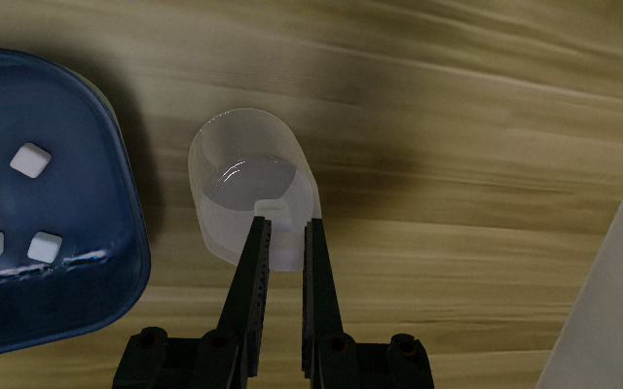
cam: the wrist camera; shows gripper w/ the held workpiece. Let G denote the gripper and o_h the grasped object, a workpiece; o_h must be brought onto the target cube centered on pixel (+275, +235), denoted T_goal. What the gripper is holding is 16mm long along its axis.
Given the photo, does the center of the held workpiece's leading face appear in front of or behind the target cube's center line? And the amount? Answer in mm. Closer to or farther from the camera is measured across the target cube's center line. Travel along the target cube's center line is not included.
behind, 3.6 mm
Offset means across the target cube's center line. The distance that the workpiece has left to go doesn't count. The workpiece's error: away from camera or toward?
Away from the camera.
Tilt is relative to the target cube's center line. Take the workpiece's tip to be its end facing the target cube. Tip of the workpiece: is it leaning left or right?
Right.
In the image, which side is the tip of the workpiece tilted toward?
Right
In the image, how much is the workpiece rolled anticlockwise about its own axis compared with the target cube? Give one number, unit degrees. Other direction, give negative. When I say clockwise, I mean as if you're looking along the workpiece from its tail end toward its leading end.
0
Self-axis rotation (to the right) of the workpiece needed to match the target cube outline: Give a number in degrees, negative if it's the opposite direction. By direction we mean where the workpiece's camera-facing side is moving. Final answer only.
0
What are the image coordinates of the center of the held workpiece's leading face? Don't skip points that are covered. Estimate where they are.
(287,242)
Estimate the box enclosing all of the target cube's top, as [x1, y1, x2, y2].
[259, 220, 292, 250]
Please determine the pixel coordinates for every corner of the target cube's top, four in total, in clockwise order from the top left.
(260,221), (292,220), (291,248), (259,250)
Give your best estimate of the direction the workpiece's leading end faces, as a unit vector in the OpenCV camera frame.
[-0.01, -0.41, 0.91]
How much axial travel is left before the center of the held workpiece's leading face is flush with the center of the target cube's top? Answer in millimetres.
3.4 mm
